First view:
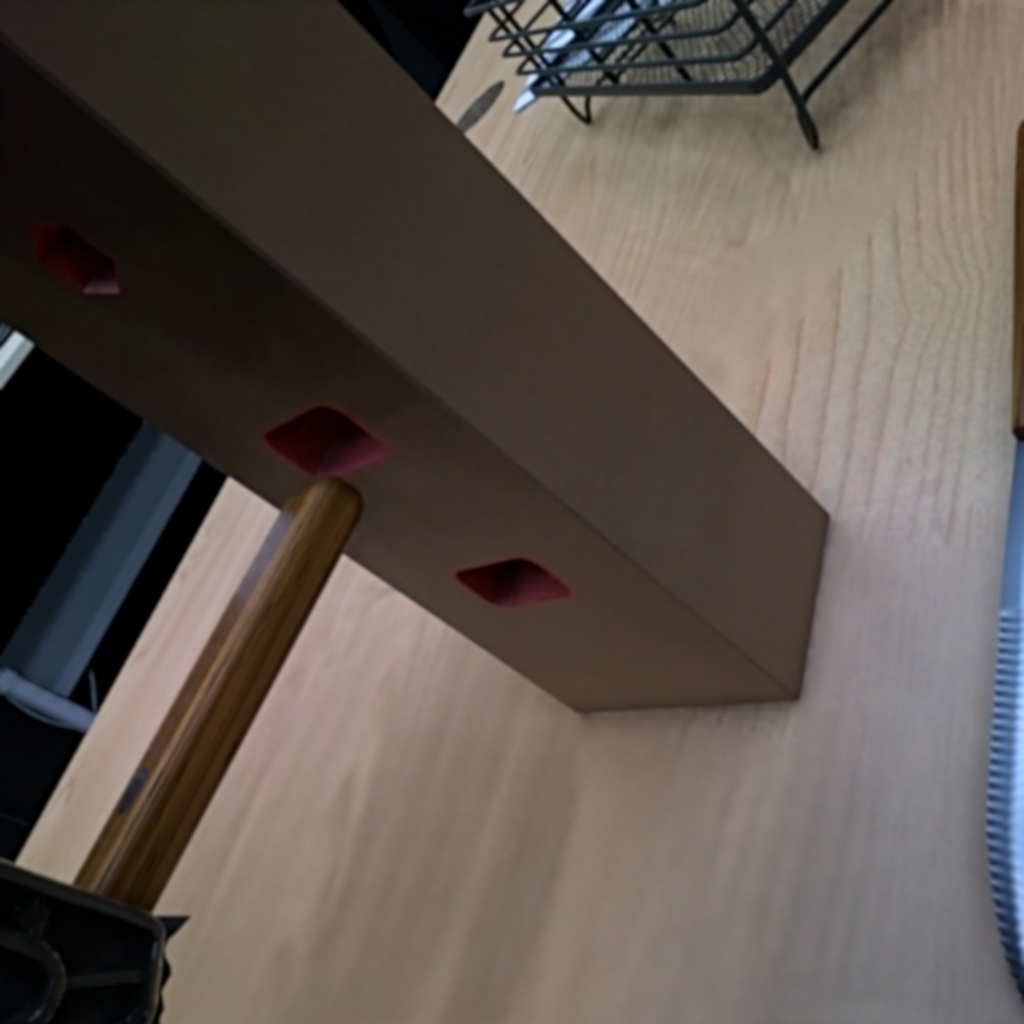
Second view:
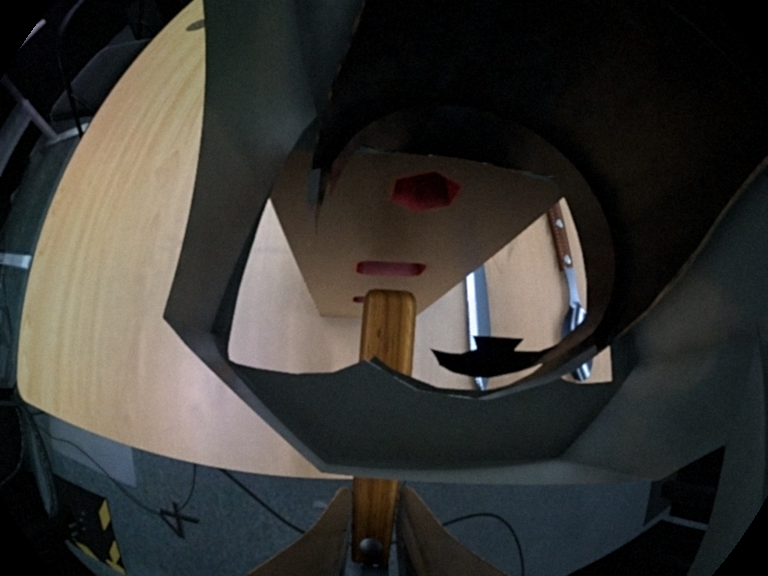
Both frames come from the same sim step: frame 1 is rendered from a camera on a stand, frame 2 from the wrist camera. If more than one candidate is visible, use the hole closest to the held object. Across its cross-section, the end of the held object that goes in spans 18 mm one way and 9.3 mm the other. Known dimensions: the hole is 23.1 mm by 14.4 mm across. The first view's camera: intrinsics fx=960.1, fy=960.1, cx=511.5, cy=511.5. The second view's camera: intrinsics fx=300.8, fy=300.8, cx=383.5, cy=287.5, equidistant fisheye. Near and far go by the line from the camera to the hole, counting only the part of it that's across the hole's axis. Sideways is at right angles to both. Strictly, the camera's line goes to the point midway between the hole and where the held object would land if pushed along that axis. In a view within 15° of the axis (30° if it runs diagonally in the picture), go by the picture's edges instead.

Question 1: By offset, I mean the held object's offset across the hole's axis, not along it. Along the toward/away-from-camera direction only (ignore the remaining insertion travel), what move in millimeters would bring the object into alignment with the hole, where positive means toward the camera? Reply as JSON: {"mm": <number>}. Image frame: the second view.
{"mm": 5}
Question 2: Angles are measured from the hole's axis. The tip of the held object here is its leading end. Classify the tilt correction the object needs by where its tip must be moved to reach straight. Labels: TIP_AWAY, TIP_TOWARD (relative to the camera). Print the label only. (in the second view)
TIP_TOWARD
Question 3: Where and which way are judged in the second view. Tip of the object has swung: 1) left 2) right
2
